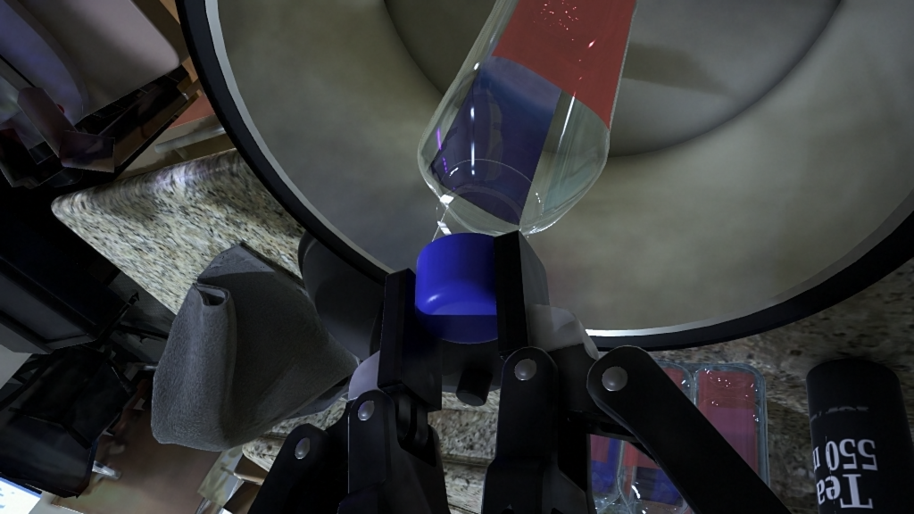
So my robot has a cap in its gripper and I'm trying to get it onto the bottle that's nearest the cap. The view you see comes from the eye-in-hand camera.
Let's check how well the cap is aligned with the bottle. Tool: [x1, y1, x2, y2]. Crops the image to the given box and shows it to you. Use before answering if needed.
[380, 180, 540, 340]
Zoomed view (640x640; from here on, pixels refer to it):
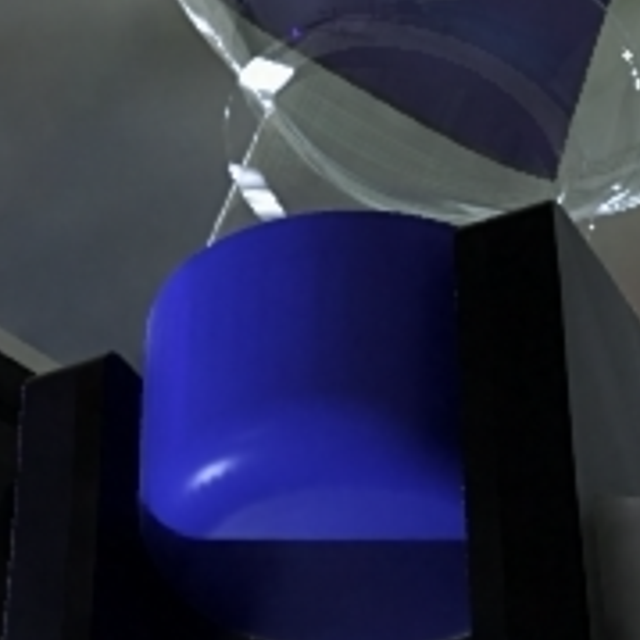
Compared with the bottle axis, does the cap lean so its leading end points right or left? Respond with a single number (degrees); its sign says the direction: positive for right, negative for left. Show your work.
Leading end at (354, 340)
20 mm back along its center line: (355, 569)
If it were straight, that would be at (274, 556)
The difference has a component of 80.6 px right
At about 14.36 px/mm, that's 80.6 / 14.36 = 5.6 mm
Its back end leans asin(5.6 / 20) = 16° that way, so its leading end points left
=> -16
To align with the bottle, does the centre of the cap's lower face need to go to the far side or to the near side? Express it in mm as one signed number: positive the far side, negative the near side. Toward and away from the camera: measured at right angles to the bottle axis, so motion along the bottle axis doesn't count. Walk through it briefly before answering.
Leading end at (354, 340), bottle at (358, 299)
Gap along the axis ≈ 7.0 mm
Pushed straight on, it lands at (380, 272)
Its miss has a component of 33.3 px to the near side
Scale that way ≈ 7.92 px/mm
Offset = 33.3 / 7.92 = 4.2 mm
=> 4.2
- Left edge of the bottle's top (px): (206, 242)
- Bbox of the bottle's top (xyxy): [205, 184, 517, 403]
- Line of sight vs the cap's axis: 53°
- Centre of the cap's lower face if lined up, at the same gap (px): (333, 367)
